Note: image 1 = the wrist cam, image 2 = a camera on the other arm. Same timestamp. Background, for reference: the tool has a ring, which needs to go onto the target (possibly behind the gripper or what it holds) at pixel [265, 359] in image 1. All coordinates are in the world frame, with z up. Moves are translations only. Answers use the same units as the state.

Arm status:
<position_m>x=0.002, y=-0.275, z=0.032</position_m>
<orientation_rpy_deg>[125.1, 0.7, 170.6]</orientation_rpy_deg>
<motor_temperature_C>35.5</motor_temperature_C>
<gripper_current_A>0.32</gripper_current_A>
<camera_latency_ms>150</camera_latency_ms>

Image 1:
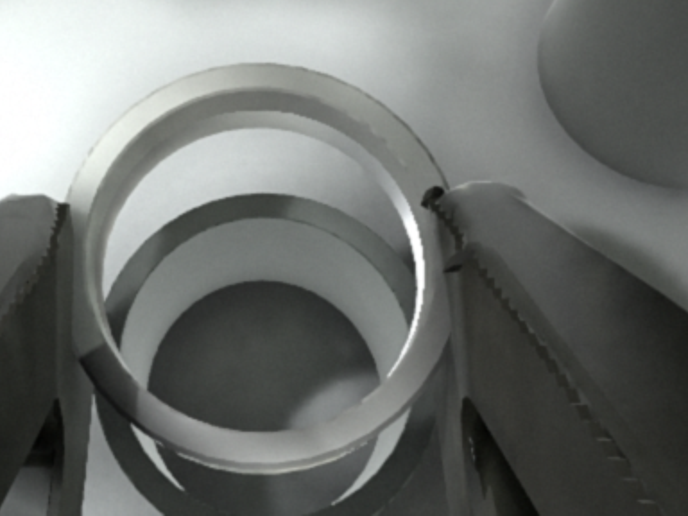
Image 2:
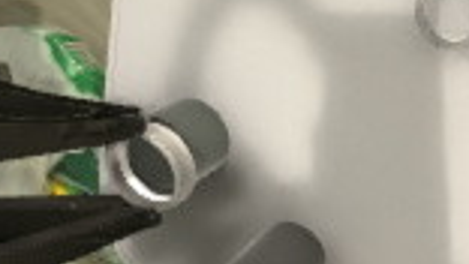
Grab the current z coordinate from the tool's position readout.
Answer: 0.032 m
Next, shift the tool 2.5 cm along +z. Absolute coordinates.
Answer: x=0.002, y=-0.275, z=0.057
